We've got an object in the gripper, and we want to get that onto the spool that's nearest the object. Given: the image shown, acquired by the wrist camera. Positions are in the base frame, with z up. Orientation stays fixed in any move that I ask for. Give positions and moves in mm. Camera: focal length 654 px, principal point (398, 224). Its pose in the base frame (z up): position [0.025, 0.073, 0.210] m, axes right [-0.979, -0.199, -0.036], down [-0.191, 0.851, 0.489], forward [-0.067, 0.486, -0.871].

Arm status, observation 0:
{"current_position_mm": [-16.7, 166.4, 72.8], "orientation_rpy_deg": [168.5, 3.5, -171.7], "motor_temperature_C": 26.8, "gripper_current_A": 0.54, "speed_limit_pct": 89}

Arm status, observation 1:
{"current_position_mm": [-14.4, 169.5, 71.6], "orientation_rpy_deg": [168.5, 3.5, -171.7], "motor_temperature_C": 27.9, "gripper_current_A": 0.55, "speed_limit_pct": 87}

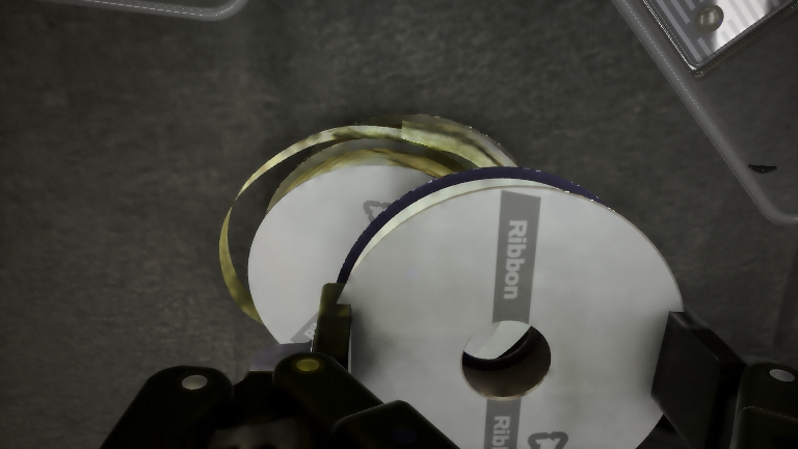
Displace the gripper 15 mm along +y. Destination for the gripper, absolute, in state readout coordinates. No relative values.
[-14.4, 184.5, 71.6]
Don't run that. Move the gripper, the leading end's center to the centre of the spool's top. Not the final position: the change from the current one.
[28.1, 18.6, -33.7]
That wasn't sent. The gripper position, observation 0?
[-16.7, 166.4, 72.8]
